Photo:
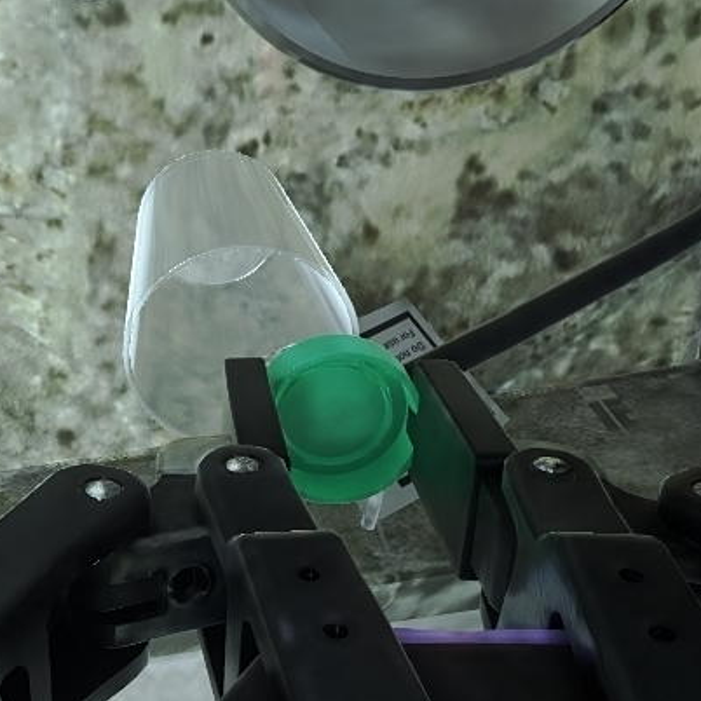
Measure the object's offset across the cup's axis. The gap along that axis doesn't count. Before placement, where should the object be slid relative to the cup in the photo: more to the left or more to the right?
It should be slid more to the left.
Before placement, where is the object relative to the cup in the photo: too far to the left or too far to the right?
It's too far to the right.
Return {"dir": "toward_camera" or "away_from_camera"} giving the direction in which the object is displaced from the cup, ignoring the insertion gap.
{"dir": "toward_camera"}
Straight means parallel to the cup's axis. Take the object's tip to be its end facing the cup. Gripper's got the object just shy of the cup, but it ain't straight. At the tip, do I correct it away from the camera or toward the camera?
Toward
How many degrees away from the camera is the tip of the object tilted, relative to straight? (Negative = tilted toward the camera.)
8.2°
